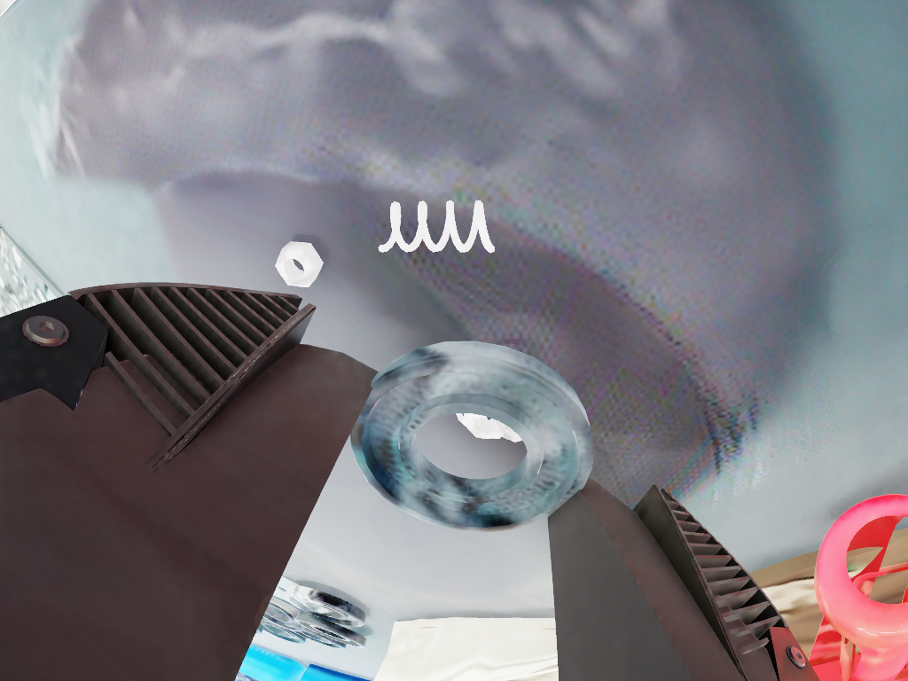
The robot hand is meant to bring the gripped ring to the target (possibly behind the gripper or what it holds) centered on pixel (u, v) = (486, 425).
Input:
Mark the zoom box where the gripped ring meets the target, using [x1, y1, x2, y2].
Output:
[330, 270, 640, 580]
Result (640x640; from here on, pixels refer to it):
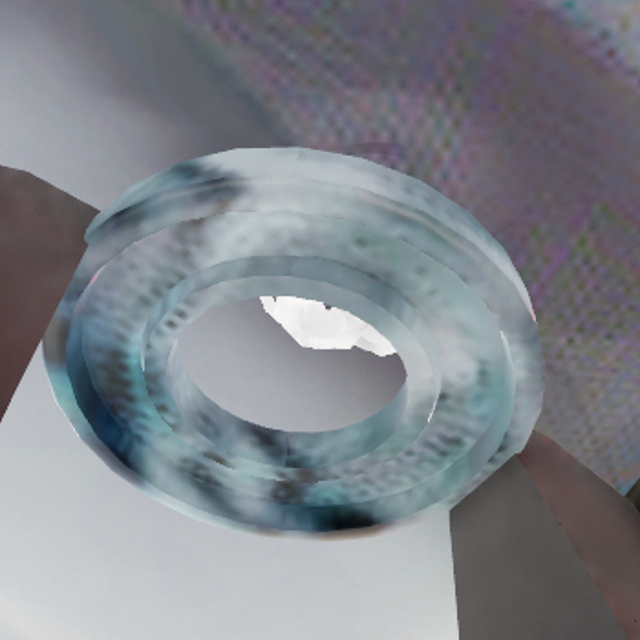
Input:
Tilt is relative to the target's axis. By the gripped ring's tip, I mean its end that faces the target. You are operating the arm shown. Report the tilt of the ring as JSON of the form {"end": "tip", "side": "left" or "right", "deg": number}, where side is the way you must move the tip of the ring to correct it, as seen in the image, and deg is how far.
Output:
{"end": "tip", "side": "right", "deg": 3}
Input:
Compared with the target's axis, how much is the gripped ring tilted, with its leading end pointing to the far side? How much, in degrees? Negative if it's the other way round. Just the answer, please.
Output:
5
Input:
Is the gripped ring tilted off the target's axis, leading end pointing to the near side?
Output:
no
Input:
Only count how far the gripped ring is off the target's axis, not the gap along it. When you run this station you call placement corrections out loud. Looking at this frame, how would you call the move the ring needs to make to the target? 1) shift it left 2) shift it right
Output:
2
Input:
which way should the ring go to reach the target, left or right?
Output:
right
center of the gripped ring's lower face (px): (293, 353)
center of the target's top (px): (323, 321)
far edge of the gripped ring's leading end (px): (263, 497)
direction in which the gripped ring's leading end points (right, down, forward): [0.14, -0.51, 0.85]
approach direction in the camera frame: [0.20, -0.57, 0.80]
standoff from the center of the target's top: 5.4 mm
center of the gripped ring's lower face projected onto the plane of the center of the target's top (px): (302, 315)
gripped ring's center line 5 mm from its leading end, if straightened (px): (284, 392)
